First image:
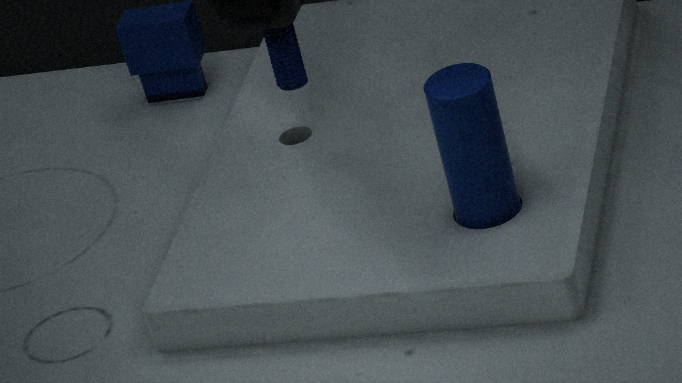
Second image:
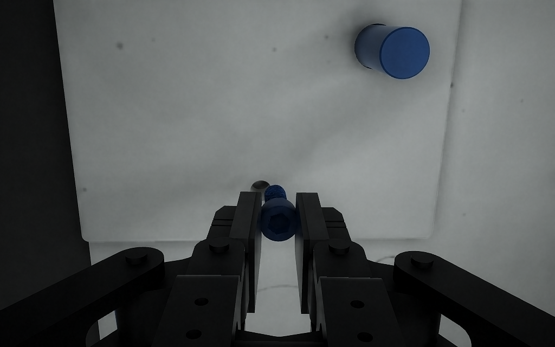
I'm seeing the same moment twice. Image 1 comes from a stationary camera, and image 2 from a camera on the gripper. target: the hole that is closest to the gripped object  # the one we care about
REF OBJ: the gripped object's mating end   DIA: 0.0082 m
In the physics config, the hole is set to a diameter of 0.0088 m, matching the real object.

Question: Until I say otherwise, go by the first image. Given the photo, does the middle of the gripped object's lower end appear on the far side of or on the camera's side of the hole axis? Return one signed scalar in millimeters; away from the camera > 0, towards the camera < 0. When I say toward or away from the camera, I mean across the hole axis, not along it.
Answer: -6.4
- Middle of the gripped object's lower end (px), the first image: [292, 83]
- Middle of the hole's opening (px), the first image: [295, 135]
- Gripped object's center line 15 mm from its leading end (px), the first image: [278, 32]
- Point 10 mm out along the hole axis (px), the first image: [285, 103]
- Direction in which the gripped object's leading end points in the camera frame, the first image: [0.23, 0.83, 0.51]
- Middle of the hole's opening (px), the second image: [260, 190]
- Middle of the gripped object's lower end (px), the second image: [275, 194]
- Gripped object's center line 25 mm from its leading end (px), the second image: [278, 221]
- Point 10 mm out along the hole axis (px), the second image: [261, 199]
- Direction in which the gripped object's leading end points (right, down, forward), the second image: [-0.05, -0.30, 0.95]
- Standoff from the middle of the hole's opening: 18.5 mm
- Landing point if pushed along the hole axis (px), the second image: [272, 179]
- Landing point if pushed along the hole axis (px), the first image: [310, 143]
